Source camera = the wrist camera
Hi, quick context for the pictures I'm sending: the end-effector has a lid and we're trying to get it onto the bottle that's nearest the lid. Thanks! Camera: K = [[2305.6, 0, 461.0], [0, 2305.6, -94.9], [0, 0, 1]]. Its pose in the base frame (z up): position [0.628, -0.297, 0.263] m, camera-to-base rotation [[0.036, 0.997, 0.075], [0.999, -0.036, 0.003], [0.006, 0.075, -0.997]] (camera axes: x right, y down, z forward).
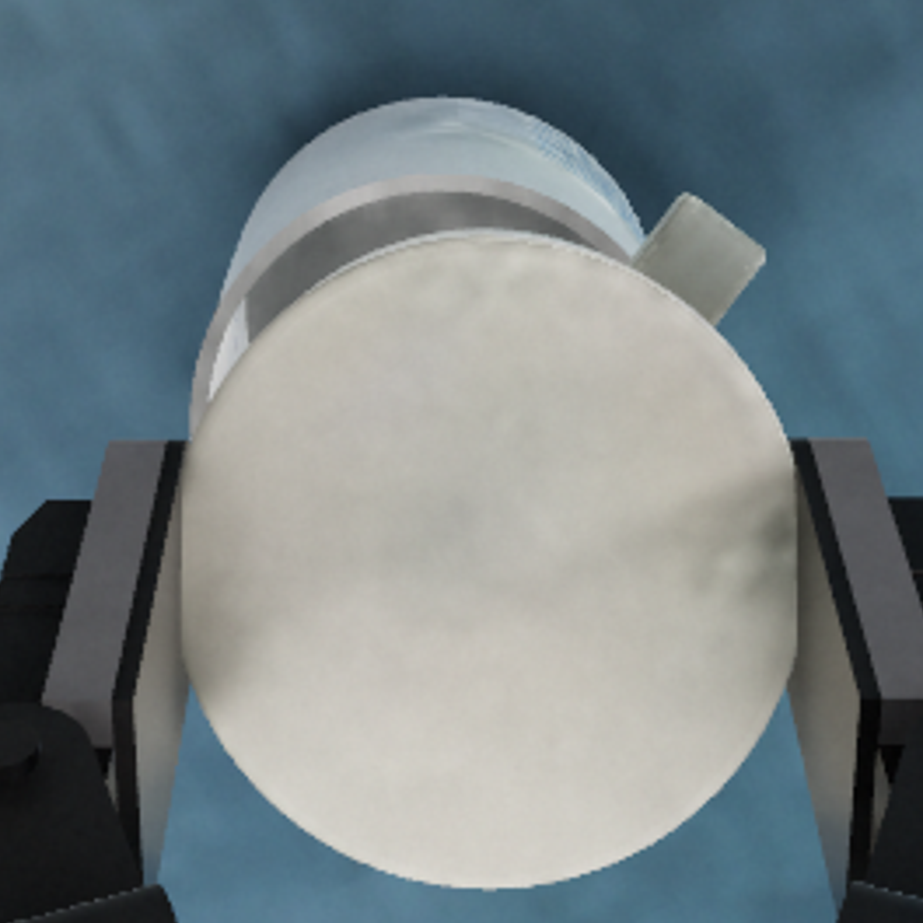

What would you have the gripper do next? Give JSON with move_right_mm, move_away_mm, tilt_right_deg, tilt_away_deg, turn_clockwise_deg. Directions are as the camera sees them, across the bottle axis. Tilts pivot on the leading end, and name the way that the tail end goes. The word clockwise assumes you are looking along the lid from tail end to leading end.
{"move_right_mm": -3.9, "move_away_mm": -6.4, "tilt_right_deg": 0, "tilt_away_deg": 8, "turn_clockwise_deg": 0}
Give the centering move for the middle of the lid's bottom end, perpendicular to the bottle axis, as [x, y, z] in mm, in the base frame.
[-6.4, -3.8, 0.0]
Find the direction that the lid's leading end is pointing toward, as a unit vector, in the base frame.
[0.14, -0.01, -0.99]
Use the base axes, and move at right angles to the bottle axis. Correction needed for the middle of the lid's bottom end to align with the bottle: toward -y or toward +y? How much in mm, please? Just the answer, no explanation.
3.8 mm -y
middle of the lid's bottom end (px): (485, 516)
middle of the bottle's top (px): (441, 422)
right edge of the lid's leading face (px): (771, 509)
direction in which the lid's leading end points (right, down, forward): [-0.01, 0.07, 1.00]
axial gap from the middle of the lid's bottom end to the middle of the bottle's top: 8.7 mm
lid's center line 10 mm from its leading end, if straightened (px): (487, 555)
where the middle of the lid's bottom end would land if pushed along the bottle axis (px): (483, 486)
